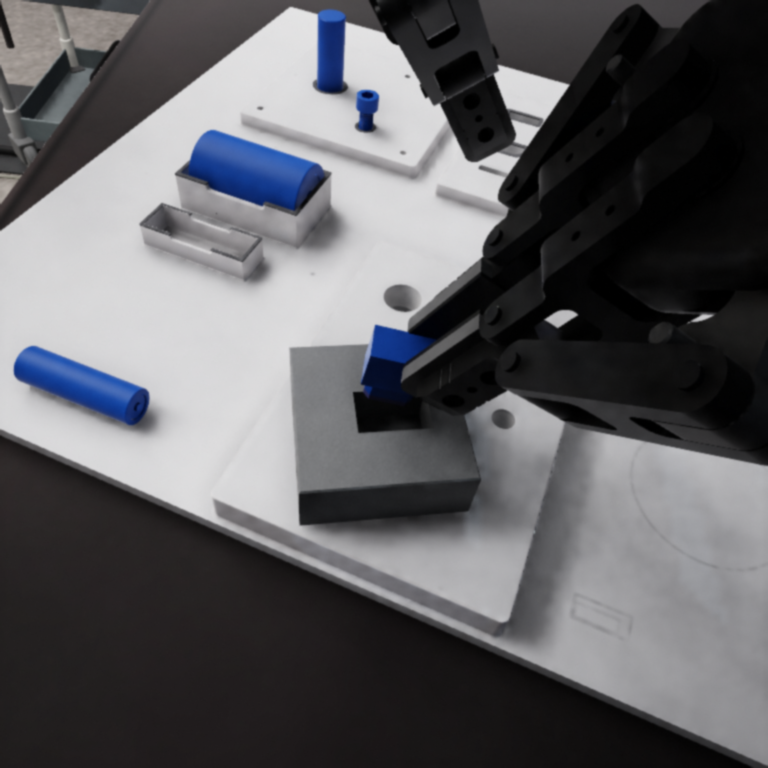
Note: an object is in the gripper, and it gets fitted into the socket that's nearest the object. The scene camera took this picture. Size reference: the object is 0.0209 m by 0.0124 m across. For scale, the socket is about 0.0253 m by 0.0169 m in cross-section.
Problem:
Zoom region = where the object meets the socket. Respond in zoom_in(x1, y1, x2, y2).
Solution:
zoom_in(310, 300, 500, 490)
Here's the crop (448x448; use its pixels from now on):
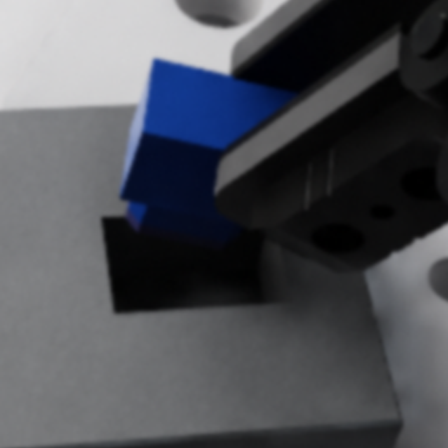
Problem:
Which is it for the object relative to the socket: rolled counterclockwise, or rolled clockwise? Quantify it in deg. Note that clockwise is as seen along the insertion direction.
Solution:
Clockwise, 14°
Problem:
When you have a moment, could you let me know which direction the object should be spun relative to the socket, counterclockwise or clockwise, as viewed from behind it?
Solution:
Counterclockwise
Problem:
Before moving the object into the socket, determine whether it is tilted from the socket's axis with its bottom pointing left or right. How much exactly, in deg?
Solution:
Left, 8°
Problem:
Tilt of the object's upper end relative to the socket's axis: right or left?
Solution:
Right
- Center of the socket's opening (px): [195, 259]
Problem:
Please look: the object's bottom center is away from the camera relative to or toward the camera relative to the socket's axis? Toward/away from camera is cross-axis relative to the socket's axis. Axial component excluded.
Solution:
Away
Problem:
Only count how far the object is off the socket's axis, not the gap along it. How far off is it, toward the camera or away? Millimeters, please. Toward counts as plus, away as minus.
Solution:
-4.6 mm
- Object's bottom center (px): [182, 218]
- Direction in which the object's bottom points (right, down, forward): [-0.21, 0.55, 0.81]
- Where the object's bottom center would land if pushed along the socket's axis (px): [180, 230]
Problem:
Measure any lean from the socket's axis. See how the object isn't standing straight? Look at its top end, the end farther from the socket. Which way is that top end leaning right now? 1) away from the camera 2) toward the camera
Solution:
2
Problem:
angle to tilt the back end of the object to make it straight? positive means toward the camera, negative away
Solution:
-3°
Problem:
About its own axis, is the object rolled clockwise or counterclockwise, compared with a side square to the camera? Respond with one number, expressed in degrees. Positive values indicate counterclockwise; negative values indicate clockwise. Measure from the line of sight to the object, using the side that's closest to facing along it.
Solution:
12
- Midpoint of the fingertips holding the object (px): [310, 137]
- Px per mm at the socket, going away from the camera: 5.6
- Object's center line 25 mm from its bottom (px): [224, 115]
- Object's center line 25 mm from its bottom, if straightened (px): [200, 102]
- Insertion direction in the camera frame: [-0.09, 0.62, 0.78]
